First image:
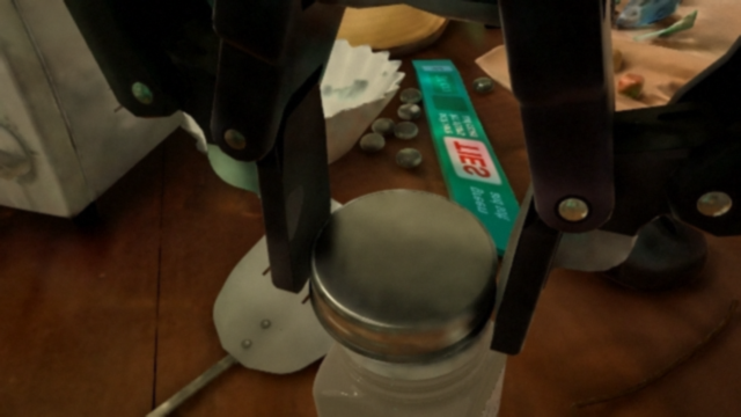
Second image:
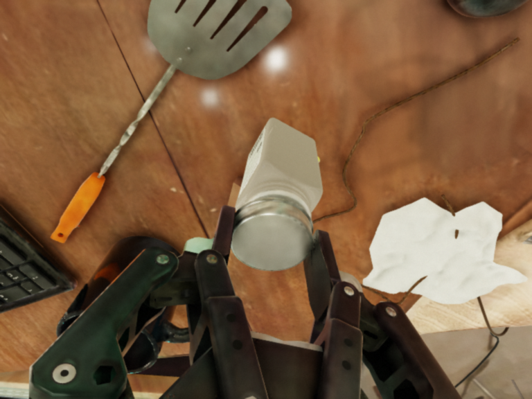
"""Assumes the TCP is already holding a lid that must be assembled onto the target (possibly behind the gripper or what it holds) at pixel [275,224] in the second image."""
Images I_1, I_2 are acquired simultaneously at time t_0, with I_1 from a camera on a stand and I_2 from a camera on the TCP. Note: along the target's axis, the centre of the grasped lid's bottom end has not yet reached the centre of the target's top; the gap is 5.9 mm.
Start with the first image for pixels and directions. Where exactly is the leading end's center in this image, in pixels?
[402, 281]

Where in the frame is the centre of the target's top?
[410, 300]

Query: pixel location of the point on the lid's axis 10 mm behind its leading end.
[402, 254]

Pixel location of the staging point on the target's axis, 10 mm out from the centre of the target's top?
[409, 270]

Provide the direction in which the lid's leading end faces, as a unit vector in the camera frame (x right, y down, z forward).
[0.02, 0.72, 0.70]

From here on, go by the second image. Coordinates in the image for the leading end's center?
[271, 229]

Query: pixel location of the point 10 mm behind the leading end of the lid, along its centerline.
[271, 243]

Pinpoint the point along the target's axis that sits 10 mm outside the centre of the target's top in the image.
[274, 235]

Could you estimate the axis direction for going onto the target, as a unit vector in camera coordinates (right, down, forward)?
[0.08, -0.53, 0.85]

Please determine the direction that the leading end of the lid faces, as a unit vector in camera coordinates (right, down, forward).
[0.03, -0.62, 0.79]

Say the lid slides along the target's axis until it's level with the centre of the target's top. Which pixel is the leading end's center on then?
[272, 223]

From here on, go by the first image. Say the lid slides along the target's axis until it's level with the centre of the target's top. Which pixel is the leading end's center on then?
[402, 298]

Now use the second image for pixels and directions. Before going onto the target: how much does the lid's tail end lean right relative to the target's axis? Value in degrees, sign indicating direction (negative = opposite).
3

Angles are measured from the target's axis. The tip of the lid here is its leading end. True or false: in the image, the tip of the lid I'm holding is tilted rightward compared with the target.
False

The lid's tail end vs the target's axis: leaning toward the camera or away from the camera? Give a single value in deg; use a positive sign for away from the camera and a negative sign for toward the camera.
6

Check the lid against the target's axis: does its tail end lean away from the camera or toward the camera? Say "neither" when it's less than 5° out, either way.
away

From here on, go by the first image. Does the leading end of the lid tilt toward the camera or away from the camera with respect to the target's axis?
away

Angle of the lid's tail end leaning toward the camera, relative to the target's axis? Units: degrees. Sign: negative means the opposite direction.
6

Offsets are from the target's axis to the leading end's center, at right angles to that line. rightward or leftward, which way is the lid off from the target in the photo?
leftward

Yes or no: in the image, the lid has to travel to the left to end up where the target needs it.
No
